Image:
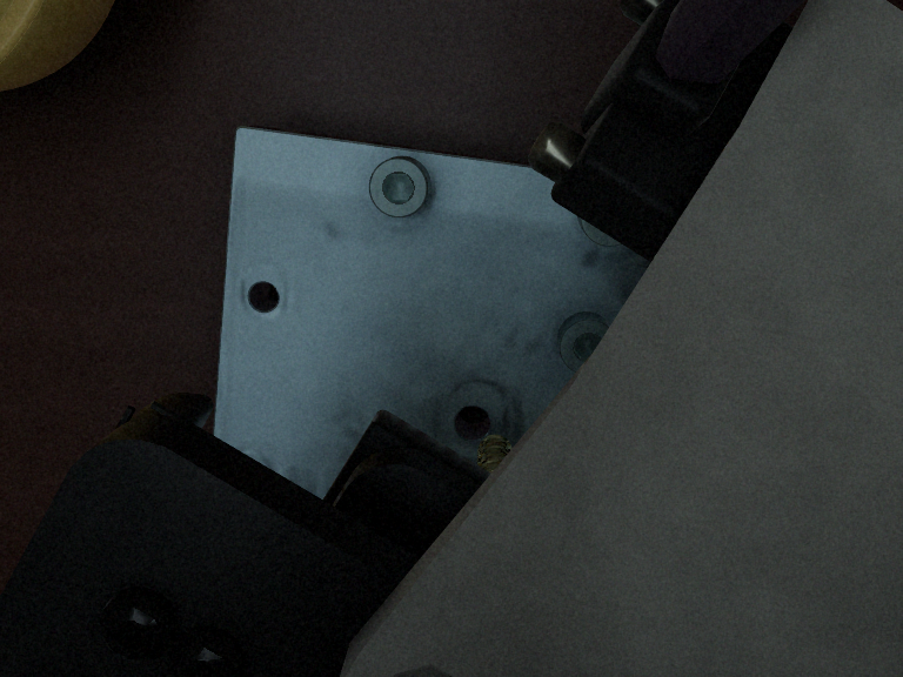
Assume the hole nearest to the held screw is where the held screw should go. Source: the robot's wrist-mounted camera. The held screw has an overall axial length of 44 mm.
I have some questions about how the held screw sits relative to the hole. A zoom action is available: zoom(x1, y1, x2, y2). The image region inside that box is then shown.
zoom(440, 380, 560, 500)
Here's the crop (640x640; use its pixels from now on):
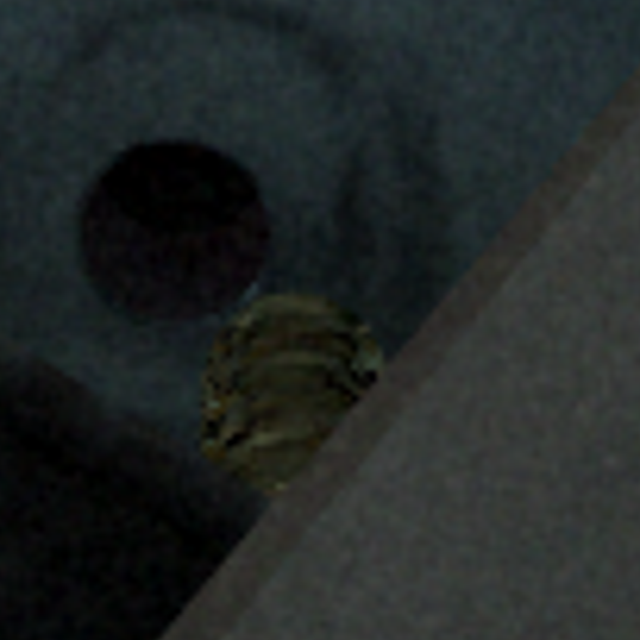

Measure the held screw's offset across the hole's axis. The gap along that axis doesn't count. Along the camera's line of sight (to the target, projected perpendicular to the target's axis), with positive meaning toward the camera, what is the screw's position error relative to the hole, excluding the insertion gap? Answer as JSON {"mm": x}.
{"mm": -4.1}

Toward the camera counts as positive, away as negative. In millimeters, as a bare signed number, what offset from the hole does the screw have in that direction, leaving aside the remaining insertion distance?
-4.1

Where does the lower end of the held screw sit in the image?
(302, 364)

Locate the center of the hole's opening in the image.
(175, 234)

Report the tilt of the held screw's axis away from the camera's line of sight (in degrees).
19.8

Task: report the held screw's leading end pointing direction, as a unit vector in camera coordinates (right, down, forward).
[0.06, -0.23, 0.97]

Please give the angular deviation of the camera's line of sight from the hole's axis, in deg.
18.8

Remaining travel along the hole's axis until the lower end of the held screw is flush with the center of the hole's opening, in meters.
0.0040 m

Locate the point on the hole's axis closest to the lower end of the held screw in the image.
(172, 265)

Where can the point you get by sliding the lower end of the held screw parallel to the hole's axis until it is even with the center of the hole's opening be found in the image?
(302, 332)
